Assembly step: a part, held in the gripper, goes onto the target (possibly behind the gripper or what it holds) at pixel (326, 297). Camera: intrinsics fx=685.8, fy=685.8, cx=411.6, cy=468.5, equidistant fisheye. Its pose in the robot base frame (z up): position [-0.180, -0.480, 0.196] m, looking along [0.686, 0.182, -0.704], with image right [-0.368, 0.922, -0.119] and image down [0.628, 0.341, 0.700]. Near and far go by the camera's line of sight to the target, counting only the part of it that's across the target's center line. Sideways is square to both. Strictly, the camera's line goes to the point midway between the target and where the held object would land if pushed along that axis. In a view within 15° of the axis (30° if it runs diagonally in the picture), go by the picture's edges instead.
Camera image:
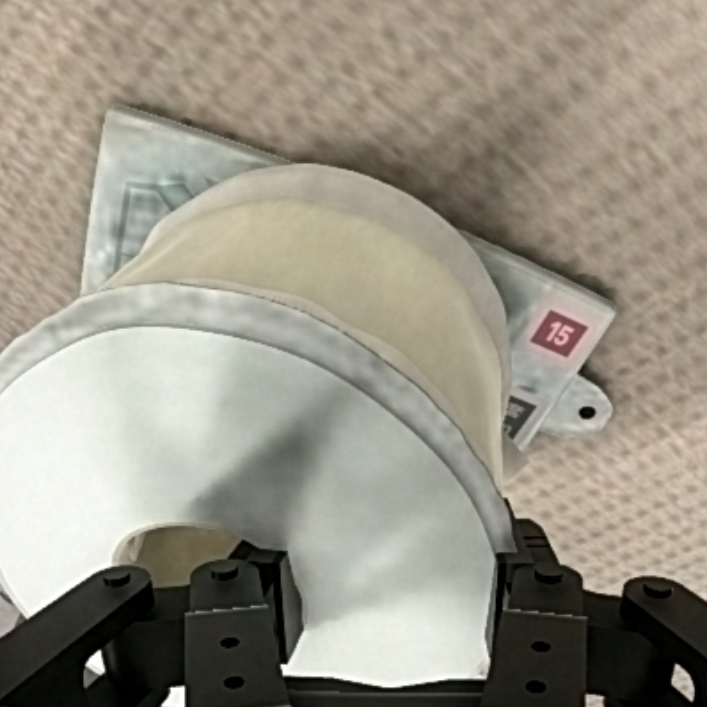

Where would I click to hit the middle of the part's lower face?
(298, 360)
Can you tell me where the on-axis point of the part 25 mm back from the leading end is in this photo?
(277, 401)
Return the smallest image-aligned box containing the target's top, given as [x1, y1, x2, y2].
[78, 108, 625, 465]
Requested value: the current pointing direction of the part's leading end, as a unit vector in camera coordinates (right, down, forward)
[0.11, -0.61, 0.79]
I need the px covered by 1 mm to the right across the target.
3.1
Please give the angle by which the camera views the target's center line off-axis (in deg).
33
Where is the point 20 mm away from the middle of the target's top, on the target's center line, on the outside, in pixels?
(312, 331)
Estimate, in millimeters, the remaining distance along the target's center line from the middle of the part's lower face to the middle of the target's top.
16.4 mm
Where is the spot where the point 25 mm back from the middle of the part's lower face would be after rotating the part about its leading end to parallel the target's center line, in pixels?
(278, 410)
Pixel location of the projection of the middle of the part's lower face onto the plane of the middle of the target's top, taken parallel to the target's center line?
(310, 332)
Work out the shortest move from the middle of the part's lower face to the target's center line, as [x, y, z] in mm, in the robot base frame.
[-15.7, 1.0, 0.0]
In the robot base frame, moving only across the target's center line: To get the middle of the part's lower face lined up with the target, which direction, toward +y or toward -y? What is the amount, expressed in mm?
1.0 mm +y
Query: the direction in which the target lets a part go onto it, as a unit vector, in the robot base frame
[0.00, 0.00, -1.00]
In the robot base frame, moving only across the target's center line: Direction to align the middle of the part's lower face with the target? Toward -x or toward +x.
-x
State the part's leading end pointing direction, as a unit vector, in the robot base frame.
[0.12, 0.04, -0.99]
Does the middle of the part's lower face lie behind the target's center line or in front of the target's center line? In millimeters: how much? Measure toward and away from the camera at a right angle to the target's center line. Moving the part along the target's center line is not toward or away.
15.7 mm behind
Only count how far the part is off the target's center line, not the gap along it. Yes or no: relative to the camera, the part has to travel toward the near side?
Yes
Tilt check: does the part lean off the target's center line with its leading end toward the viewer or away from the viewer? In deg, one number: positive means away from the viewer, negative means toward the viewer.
7
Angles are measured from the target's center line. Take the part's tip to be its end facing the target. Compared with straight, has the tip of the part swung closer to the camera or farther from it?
farther
